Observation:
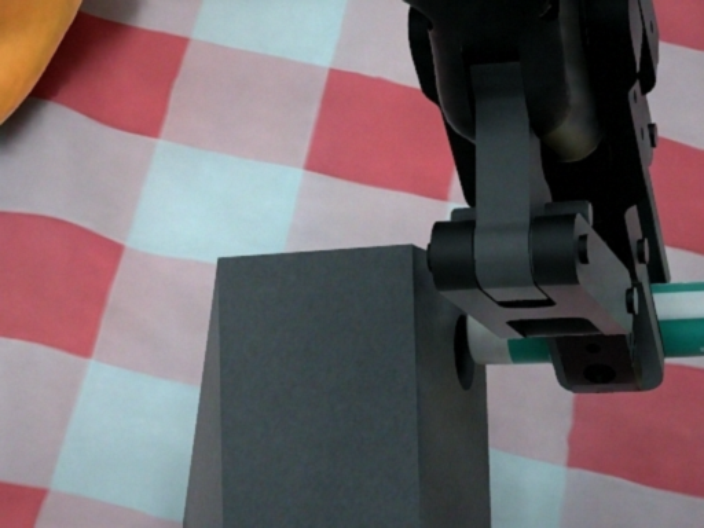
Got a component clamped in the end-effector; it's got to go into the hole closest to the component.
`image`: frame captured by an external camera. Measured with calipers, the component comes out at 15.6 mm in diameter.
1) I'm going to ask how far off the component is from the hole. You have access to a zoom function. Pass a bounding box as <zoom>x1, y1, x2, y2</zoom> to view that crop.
<zoom>354, 110, 704, 460</zoom>
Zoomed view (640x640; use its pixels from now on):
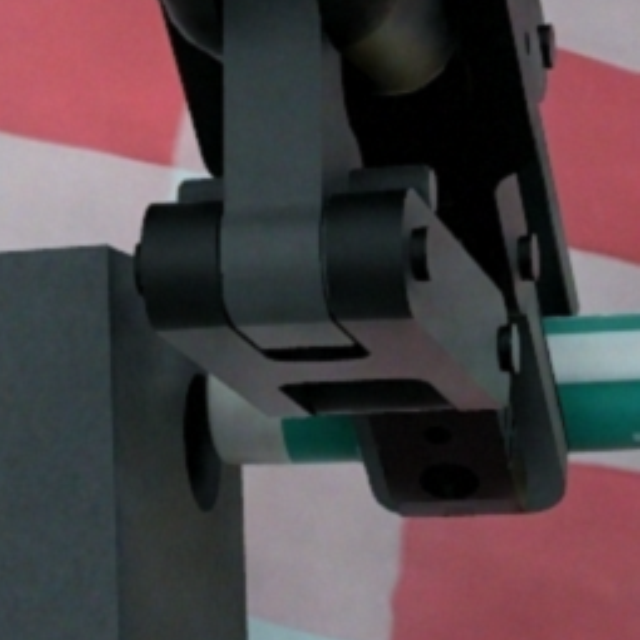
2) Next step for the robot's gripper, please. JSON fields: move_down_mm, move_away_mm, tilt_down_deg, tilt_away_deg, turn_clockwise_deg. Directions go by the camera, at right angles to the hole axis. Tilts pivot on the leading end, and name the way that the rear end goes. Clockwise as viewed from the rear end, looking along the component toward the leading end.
{"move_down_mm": 4.6, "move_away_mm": 0.3, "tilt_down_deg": -1, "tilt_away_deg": -2, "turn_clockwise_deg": 0}
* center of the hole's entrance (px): [202, 442]
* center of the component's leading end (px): [218, 402]
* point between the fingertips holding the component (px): [472, 380]
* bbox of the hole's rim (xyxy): [183, 373, 220, 512]
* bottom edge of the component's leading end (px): [221, 465]
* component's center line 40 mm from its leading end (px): [560, 385]
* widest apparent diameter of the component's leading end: 124 px
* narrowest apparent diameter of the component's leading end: 28 px
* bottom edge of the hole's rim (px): [206, 513]
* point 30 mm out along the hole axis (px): [455, 428]
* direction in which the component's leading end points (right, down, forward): [-0.96, 0.06, 0.28]
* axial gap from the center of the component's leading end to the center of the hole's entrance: 2.2 mm
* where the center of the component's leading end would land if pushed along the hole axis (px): [199, 403]
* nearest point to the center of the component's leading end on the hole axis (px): [221, 441]
